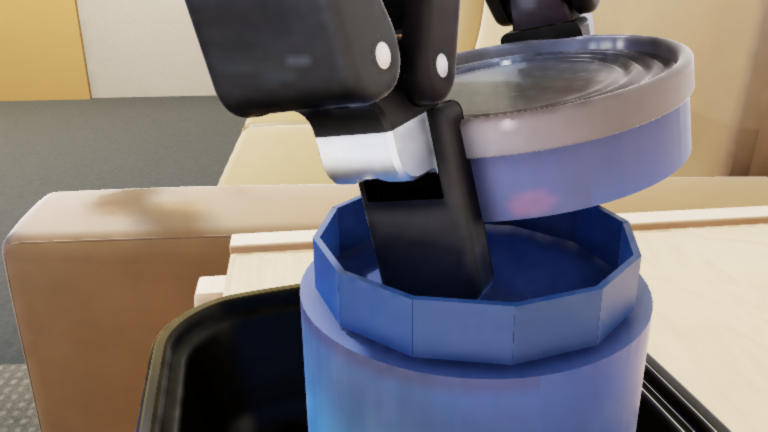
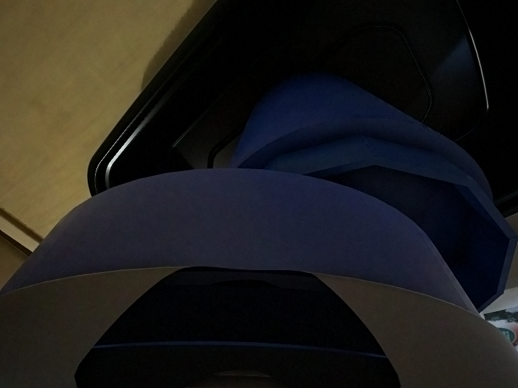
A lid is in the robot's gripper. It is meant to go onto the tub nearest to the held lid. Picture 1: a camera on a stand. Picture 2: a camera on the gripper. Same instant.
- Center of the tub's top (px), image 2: (348, 289)
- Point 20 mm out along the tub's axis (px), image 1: (478, 135)
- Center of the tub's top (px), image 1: (474, 228)
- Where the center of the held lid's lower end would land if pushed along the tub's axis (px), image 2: (249, 279)
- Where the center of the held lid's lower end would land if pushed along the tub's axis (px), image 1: (515, 194)
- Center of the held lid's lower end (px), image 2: (244, 313)
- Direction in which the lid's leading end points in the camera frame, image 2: [0.01, -0.65, 0.76]
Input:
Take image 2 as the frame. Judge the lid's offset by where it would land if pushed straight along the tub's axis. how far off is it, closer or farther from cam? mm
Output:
closer, 4.2 mm
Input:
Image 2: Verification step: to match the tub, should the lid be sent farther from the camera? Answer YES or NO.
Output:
YES
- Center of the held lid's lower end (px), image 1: (517, 158)
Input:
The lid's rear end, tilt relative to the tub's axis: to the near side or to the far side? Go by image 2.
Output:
Far side
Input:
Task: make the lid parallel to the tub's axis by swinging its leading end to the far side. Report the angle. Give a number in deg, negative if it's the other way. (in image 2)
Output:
+10
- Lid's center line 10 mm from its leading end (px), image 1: (512, 115)
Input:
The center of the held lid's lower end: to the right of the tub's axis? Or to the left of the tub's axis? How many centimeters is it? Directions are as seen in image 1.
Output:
Right, 0.84 cm
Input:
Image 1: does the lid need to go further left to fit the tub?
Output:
yes
